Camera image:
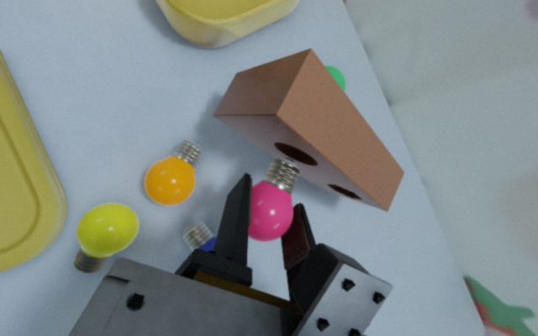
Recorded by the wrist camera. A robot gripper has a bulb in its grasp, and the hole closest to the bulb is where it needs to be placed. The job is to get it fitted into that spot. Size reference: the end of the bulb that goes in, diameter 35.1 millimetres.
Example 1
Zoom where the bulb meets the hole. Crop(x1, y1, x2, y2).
crop(190, 120, 330, 260)
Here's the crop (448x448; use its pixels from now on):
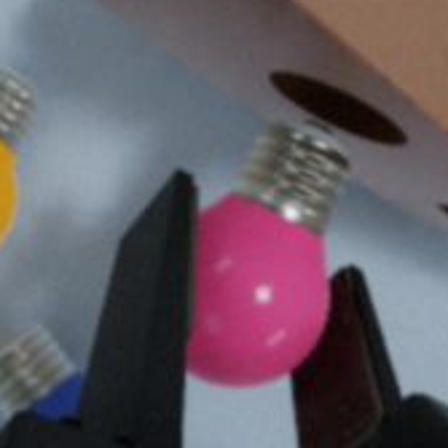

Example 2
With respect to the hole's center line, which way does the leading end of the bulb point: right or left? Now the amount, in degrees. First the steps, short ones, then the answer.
Leading end at (320, 123)
50 mm back along its center line: (230, 309)
If it were straight, that would be at (227, 308)
The difference has a component of 2.9 px right
At about 4.21 px/mm, that's 2.9 / 4.21 = 0.7 mm
Its back end leans asin(0.7 / 50) = 1° that way, so its leading end points left
=> left, 1°

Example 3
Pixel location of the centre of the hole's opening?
(336, 110)

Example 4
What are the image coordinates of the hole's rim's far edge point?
(329, 123)

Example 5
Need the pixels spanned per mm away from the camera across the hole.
0.9

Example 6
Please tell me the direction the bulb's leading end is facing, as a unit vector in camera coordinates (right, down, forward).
[0.44, -0.89, 0.11]

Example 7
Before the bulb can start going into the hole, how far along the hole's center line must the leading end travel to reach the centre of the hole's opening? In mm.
4.2 mm

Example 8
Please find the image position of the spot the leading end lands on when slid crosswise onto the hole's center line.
(329, 125)

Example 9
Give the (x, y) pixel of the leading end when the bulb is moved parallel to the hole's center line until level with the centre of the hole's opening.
(327, 108)

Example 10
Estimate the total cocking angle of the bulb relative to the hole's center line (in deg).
1°
